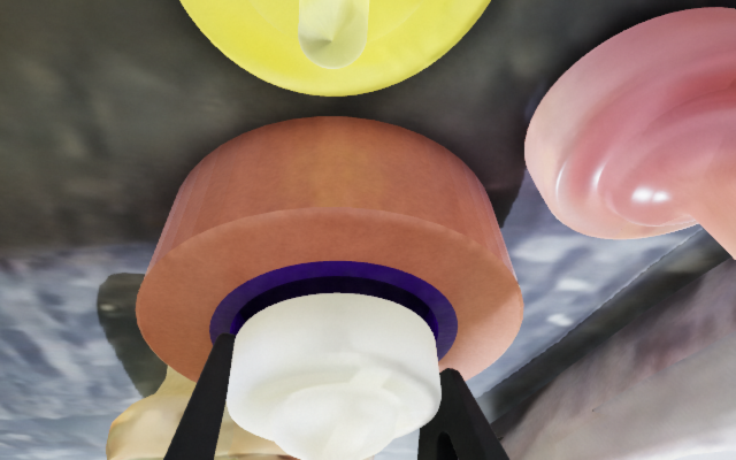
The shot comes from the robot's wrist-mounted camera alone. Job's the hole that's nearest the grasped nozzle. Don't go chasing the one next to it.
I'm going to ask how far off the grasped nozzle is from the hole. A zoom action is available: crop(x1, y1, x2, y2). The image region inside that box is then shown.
crop(110, 40, 530, 460)
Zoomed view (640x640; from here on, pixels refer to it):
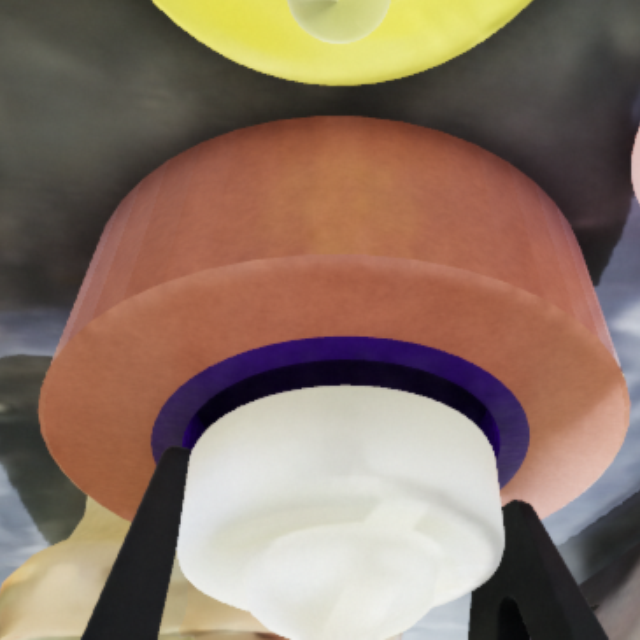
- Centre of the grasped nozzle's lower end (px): (342, 472)
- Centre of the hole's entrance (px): (343, 460)
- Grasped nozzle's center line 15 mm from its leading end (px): (342, 557)
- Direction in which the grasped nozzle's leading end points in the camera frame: [-0.04, -0.73, 0.68]
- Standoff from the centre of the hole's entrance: 1 mm
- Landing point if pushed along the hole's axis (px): (342, 467)

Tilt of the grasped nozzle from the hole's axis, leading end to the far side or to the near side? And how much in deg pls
0 deg

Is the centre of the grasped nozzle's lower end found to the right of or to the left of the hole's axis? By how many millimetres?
0 mm

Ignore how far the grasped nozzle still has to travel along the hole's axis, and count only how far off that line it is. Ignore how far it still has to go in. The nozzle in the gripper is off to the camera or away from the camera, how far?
Away from the camera, 3 mm.

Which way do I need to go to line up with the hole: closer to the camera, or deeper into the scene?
Closer to the camera.

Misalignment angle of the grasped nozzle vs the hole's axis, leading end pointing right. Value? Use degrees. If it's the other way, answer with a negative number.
0
